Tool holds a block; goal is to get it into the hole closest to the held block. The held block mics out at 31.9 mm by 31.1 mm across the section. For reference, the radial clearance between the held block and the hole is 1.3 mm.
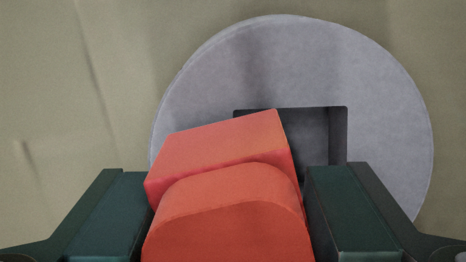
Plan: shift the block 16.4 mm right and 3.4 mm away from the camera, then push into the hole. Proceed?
No. Roll the block 12 degrees clockwise, as seen from its rear end. Then make that move, and guide it straight in.

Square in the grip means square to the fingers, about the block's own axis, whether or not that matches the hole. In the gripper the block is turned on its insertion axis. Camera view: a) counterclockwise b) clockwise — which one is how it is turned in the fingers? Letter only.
a
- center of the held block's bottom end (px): (235, 174)
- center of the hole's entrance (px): (290, 163)
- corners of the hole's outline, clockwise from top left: (232, 109), (347, 105), (346, 215), (236, 219)
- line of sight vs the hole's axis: 18 degrees
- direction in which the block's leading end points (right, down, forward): [0.01, -0.24, 0.97]
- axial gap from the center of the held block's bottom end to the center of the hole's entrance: 11.1 mm
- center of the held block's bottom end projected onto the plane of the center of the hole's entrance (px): (234, 163)
